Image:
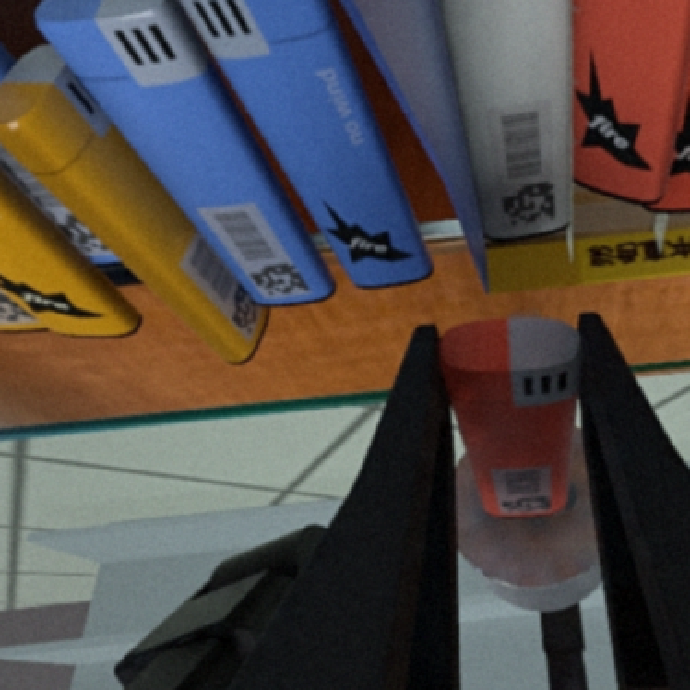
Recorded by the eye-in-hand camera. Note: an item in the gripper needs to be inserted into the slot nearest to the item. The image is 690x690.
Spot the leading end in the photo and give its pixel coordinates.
(525, 499)
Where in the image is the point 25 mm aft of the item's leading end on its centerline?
(521, 467)
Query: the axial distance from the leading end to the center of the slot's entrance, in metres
0.006
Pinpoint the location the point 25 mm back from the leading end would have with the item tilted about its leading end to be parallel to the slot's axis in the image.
(516, 468)
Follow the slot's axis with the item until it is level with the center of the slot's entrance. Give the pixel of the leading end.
(526, 505)
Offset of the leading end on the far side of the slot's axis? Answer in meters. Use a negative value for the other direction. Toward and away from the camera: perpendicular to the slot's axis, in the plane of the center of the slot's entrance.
-0.002
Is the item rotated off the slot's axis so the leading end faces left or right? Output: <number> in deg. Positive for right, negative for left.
-3
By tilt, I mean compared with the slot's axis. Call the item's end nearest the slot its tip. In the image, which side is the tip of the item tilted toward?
Left
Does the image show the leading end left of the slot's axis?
yes
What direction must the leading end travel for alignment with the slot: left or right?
right
